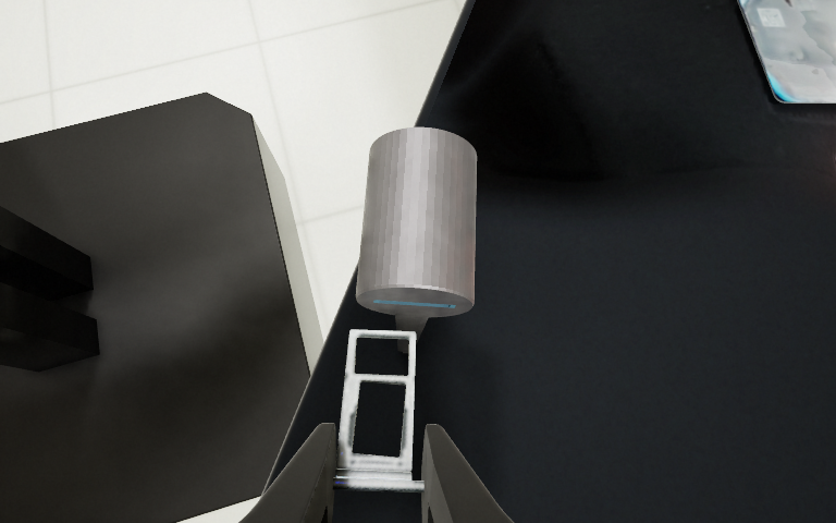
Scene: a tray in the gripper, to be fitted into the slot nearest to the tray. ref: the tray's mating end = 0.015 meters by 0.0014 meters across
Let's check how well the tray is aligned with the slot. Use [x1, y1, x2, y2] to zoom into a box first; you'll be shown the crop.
[220, 263, 480, 523]
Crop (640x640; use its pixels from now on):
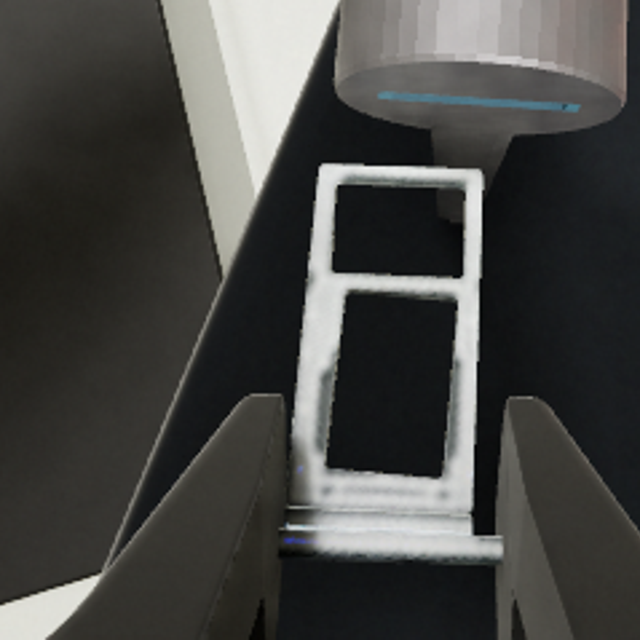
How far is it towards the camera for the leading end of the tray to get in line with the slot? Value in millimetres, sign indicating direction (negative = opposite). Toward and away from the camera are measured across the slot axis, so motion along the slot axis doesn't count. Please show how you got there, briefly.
Leading end at (401, 167), slot at (479, 101)
Gap along the axis ≈ 6.3 mm
Pushed straight in, it lands at (406, 99)
Its miss has a component of 2.7 px further from the camera
Scale that way ≈ 2.74 px/mm
Offset = 2.7 / 2.74 = 1.0 mm
Answer: 1.0
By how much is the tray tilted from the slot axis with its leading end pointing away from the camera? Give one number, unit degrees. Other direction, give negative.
8
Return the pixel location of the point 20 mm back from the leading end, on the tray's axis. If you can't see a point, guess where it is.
(389, 395)
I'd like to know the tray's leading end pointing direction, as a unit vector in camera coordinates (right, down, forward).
[0.02, -0.89, 0.45]
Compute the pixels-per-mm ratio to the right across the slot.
11.0
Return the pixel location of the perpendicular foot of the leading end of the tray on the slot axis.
(475, 169)
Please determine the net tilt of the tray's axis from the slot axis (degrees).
8
